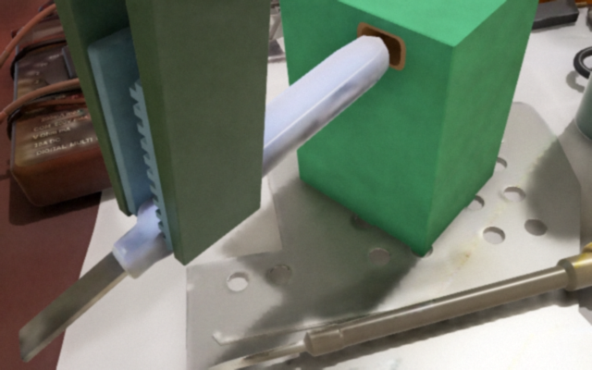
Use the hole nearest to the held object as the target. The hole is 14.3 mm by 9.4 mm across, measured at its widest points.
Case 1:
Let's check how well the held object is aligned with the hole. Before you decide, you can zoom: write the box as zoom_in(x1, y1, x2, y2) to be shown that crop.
zoom_in(240, 0, 450, 210)
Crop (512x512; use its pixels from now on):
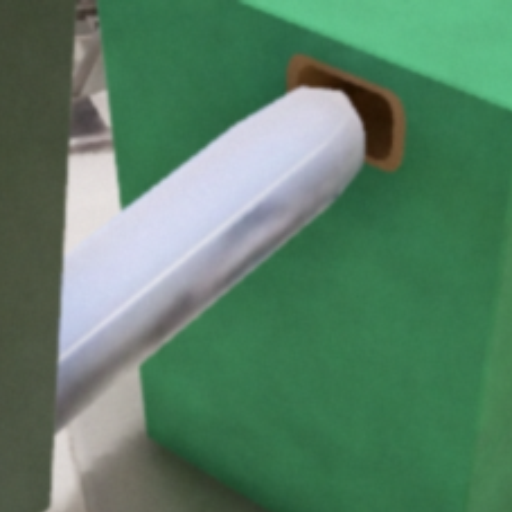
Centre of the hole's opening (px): (344, 113)
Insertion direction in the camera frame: [0.67, -0.60, 0.45]
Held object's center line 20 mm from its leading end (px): (234, 200)

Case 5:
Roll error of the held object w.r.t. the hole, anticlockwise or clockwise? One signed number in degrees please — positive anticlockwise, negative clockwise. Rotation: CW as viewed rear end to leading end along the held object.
2

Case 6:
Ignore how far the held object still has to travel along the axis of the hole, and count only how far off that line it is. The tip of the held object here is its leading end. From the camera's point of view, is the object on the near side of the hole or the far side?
The near side.

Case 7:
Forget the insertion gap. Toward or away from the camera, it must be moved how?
Away from the camera
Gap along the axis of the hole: 1 mm
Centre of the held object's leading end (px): (342, 113)
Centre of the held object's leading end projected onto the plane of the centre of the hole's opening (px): (346, 110)

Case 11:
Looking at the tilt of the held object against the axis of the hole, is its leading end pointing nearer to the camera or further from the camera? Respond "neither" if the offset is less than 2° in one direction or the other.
neither

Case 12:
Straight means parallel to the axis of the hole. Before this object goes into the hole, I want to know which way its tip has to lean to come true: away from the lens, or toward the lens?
Away from the lens
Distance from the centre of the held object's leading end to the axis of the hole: 1 mm
